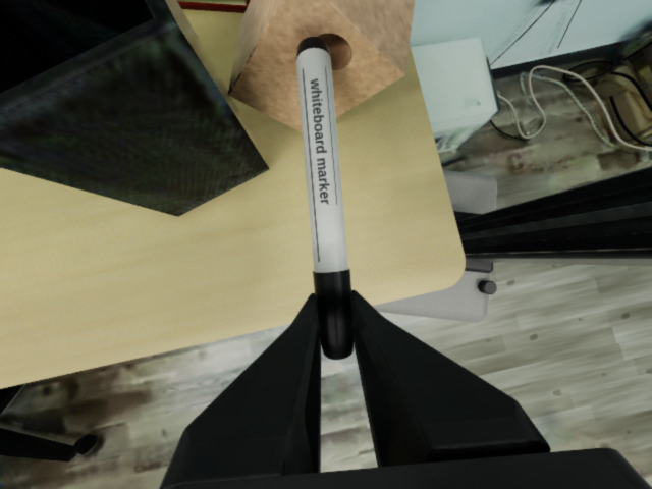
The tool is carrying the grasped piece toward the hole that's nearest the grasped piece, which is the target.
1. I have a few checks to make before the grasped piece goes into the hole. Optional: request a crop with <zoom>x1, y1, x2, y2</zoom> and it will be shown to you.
<zoom>190, 0, 440, 250</zoom>
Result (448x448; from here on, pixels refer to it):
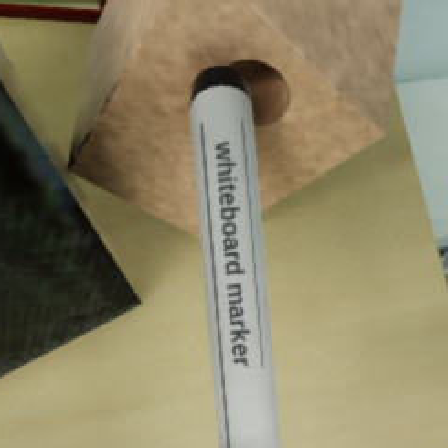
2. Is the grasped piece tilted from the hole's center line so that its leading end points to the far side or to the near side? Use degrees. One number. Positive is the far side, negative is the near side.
-1.3
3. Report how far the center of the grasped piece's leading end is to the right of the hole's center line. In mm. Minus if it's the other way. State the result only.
-9.2
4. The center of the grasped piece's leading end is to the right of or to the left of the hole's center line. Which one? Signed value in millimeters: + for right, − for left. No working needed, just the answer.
-9.2
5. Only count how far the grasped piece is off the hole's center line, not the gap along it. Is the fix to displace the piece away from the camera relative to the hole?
Yes
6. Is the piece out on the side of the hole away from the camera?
No
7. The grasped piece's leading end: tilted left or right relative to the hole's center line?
left
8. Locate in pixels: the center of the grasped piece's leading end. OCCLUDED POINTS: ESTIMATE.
[219, 86]
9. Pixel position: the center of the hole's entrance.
[252, 95]
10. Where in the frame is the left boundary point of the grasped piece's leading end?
[190, 85]
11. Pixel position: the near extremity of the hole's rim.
[259, 60]
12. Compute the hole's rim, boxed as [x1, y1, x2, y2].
[215, 59, 290, 126]
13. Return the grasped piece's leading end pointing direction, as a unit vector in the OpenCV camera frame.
[-0.08, -1.00, 0.00]
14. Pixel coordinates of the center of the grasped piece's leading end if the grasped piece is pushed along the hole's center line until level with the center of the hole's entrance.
[221, 71]
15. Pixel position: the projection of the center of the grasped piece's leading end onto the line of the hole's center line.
[250, 110]
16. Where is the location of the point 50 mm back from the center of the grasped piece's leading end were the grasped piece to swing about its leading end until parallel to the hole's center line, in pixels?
[190, 272]
